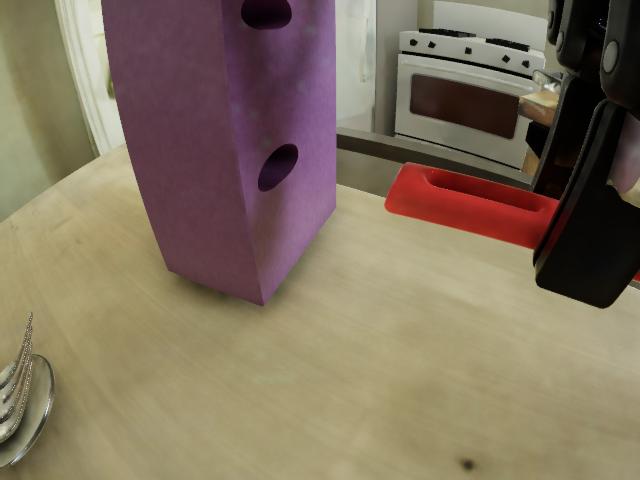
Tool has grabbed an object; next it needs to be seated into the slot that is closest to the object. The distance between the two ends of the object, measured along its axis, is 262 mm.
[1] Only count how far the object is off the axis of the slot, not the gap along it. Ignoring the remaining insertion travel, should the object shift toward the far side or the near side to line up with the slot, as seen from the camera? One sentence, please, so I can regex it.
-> It should shift toward the far side.
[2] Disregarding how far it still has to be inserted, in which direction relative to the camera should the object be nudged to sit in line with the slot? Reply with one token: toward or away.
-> away
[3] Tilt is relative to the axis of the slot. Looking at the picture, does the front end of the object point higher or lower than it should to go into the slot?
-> higher
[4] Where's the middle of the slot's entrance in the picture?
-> [279, 165]
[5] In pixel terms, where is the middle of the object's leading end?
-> [393, 183]
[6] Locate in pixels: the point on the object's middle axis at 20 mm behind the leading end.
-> [472, 202]
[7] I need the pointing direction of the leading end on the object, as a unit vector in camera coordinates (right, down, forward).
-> [-0.90, -0.25, 0.36]
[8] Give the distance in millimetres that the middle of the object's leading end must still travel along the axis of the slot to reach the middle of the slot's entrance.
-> 32.3 mm
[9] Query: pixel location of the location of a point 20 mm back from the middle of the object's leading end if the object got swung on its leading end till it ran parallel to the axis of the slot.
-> [473, 199]
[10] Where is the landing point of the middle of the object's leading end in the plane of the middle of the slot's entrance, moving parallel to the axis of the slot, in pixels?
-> [278, 164]
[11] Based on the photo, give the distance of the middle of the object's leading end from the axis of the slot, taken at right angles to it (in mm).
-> 0.9
